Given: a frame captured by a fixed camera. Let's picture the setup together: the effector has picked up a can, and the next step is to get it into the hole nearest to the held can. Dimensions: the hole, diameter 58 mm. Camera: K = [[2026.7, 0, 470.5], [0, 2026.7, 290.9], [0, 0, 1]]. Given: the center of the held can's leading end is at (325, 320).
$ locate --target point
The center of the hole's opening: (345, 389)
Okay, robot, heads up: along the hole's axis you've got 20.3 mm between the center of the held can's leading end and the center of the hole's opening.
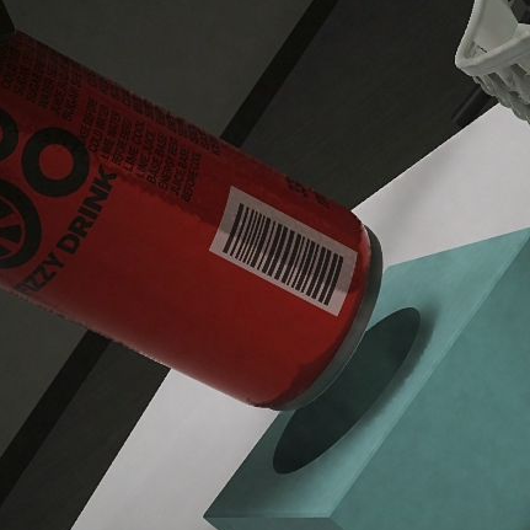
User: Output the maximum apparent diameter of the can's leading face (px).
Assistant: 202

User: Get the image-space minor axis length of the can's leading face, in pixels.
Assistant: 81

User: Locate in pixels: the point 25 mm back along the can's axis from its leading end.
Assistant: (245, 279)

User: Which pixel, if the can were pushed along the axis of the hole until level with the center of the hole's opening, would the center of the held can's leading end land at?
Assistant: (381, 369)

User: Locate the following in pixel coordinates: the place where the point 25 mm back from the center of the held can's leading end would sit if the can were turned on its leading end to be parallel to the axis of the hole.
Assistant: (254, 258)

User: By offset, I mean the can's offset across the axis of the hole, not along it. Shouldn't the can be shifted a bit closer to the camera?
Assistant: No

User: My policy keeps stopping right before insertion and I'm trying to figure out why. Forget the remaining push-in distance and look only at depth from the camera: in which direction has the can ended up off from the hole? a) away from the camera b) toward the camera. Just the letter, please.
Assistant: b

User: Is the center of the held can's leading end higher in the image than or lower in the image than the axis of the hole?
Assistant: higher

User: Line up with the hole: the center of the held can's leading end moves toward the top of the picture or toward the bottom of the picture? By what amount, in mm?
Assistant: 10 mm down

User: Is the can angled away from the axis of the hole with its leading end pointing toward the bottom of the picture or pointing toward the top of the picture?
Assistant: up

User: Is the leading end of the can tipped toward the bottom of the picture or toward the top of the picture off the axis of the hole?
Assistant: up

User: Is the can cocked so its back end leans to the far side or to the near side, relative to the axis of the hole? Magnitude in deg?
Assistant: 10 degrees to the near side
